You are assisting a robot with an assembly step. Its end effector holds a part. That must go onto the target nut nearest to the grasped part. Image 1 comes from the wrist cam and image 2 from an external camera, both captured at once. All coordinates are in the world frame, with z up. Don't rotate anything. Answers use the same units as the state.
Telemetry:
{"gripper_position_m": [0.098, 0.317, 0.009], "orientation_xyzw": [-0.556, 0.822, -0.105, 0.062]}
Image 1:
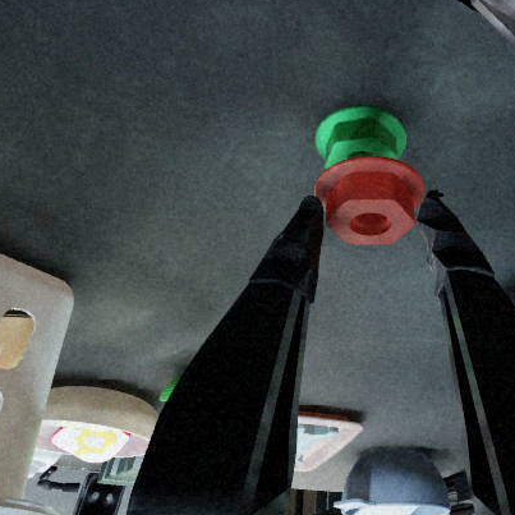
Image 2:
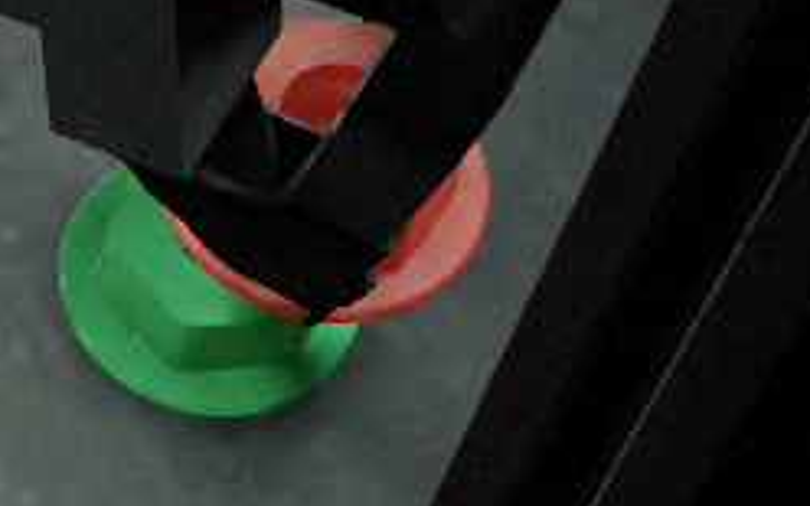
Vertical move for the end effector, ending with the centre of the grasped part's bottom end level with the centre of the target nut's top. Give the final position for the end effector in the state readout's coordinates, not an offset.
[0.098, 0.317, -0.011]
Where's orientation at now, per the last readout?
[-0.556, 0.822, -0.105, 0.062]
